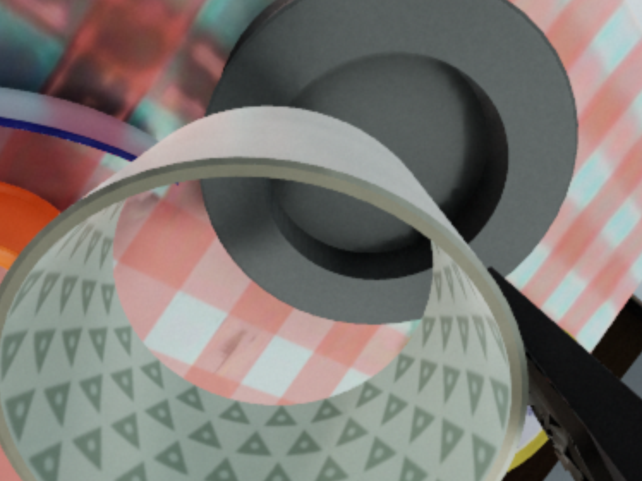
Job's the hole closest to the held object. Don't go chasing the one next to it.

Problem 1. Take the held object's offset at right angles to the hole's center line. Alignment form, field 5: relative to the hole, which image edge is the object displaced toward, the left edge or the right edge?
Left edge
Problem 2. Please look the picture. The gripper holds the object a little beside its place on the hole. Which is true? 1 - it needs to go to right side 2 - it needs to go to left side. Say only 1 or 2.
1
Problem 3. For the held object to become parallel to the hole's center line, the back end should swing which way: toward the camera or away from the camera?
away
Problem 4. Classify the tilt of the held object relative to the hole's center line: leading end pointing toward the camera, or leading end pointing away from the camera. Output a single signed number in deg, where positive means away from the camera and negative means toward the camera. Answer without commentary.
+6
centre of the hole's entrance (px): (383, 179)
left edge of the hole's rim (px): (265, 196)
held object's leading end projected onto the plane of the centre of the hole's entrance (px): (282, 182)
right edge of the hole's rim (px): (508, 161)
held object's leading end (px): (271, 278)
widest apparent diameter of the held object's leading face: 342 px
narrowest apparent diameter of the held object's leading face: 303 px
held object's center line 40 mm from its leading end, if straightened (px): (256, 420)
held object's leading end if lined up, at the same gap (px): (421, 276)
